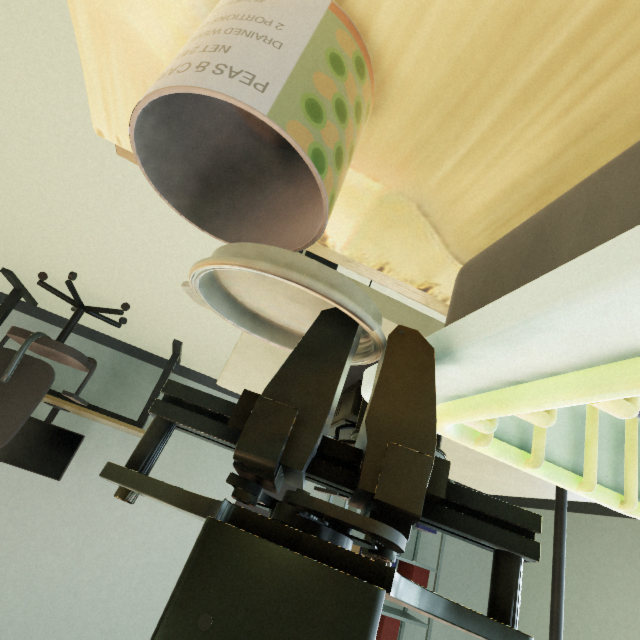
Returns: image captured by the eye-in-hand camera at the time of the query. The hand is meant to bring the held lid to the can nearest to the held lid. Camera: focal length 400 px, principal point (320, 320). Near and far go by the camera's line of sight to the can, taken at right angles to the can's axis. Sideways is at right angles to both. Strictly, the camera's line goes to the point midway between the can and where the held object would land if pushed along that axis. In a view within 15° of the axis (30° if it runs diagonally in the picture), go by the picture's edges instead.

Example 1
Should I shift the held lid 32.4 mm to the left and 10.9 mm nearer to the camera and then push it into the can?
Not yet. Swing the held lid's back end 5° nearer to the camera, pivoting on its leading end. Then make that move, and slide it straight in.
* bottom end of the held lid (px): (295, 297)
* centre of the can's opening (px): (230, 188)
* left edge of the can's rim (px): (133, 138)
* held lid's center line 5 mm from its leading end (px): (289, 311)
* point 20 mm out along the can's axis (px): (201, 238)
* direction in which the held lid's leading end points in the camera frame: [0.33, -0.87, 0.35]
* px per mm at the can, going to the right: 3.4
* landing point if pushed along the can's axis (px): (312, 253)
